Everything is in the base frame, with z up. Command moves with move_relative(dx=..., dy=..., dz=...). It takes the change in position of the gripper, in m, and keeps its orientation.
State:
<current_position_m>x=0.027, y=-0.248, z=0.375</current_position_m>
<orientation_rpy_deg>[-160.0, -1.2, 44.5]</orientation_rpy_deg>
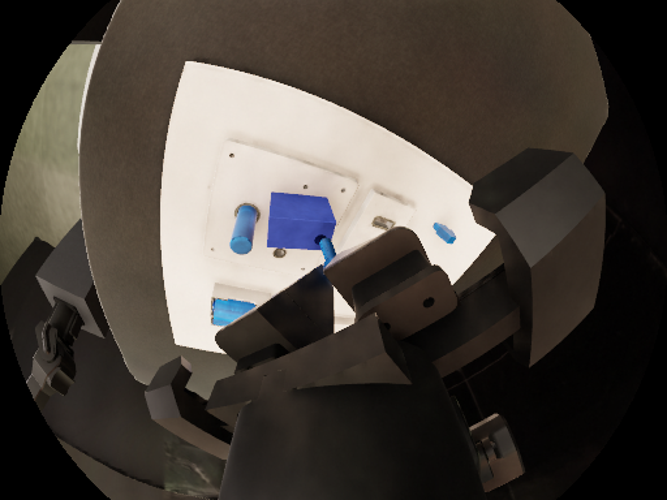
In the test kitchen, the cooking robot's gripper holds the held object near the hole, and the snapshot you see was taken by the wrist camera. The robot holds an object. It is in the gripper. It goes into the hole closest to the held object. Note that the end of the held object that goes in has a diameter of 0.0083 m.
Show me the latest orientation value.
[-160.0, -1.2, 44.5]

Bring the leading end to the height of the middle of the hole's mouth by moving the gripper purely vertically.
move_relative(dx=0.000, dy=0.000, dz=-0.006)

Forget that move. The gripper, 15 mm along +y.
move_relative(dx=0.000, dy=0.015, dz=0.000)
